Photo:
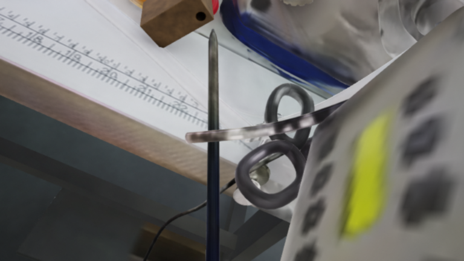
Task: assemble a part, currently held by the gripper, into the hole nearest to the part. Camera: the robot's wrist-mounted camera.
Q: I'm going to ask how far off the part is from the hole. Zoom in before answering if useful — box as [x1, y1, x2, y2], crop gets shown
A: [170, 0, 270, 100]
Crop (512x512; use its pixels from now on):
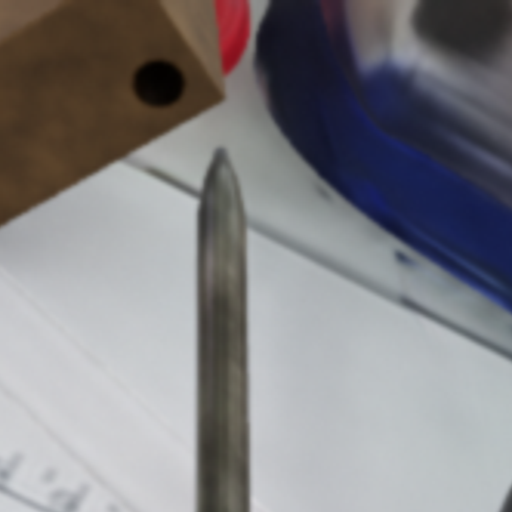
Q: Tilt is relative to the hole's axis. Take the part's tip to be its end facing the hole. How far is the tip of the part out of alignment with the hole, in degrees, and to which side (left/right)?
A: 5 degrees, right
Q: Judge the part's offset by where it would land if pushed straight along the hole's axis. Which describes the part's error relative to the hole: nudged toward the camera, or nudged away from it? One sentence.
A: It's nudged toward the camera.
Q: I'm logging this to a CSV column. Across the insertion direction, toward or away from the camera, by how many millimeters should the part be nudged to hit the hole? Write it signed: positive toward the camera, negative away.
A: -2.6
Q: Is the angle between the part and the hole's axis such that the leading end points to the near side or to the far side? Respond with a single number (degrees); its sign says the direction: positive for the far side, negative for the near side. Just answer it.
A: -9
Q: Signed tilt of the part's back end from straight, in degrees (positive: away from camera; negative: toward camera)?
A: +9°
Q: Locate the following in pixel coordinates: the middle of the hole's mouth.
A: [159, 84]
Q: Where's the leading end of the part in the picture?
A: [221, 150]
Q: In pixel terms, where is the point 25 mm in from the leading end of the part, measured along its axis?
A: [218, 293]
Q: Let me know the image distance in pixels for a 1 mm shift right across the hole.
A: 7.0
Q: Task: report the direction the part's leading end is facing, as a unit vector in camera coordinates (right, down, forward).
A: [-0.02, -0.87, 0.48]
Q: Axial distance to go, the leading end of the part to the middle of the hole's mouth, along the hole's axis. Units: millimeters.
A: 21.3 mm
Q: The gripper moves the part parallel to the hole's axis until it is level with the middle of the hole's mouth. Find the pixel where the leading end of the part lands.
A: [211, 63]
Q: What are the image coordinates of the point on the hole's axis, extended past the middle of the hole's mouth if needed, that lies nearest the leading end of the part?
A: [165, 171]
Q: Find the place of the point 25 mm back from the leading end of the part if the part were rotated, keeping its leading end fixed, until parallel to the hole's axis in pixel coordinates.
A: [234, 267]
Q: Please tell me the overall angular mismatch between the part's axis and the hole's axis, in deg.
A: 10
